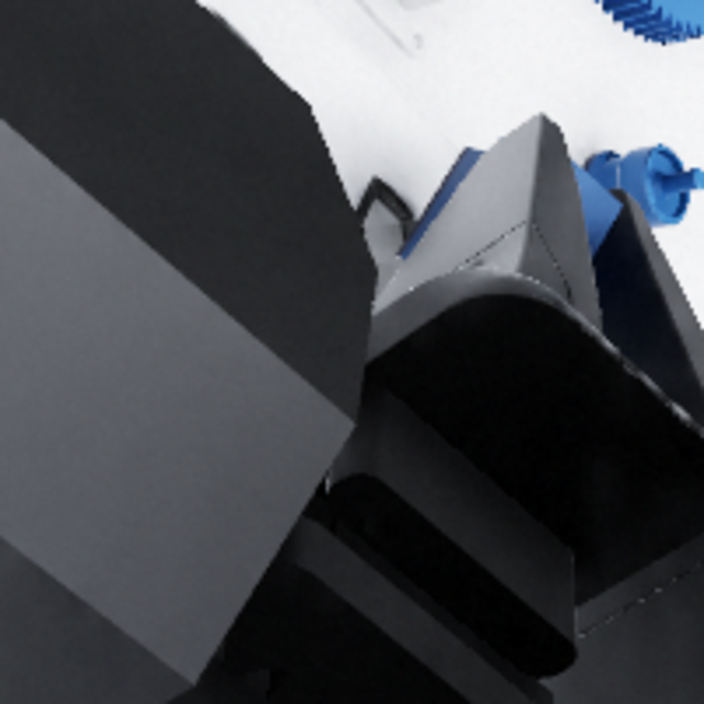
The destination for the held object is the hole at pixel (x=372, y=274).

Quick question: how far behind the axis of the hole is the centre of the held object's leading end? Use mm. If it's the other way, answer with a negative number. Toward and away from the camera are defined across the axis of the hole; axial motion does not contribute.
8.8
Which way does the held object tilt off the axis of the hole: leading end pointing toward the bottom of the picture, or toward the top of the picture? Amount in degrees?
up, 13°
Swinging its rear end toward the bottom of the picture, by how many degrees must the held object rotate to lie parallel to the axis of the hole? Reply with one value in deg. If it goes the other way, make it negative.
-13
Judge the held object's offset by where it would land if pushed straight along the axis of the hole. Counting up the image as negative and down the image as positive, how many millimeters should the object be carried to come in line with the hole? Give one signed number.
+5.7 mm
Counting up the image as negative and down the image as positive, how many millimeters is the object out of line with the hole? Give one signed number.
-5.7 mm
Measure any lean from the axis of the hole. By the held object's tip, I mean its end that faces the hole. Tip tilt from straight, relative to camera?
18° away from the camera.
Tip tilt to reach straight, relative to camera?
18° toward the camera.
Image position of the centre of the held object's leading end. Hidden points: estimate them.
(451, 217)
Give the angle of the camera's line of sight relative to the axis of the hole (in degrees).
42°
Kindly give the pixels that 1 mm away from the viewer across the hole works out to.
5.4
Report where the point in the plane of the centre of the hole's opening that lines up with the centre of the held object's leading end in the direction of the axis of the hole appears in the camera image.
(413, 223)
